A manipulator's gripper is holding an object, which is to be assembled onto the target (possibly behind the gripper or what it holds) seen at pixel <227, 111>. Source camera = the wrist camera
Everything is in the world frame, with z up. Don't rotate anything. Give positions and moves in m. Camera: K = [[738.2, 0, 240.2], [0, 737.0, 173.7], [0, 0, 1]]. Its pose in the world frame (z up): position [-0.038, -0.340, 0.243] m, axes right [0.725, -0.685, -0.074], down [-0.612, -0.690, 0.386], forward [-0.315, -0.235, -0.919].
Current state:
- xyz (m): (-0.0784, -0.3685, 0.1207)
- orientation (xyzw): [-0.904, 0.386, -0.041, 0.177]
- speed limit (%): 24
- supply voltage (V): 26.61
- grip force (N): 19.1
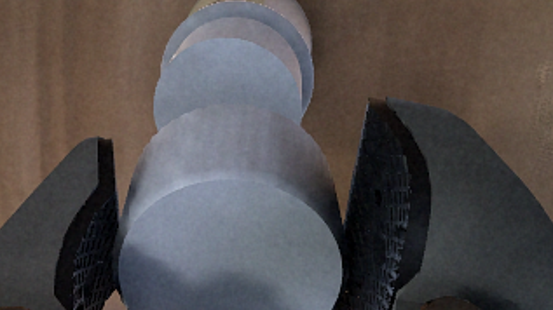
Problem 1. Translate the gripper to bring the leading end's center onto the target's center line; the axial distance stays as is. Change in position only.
(0.0017, 0.0072, 0.0000)
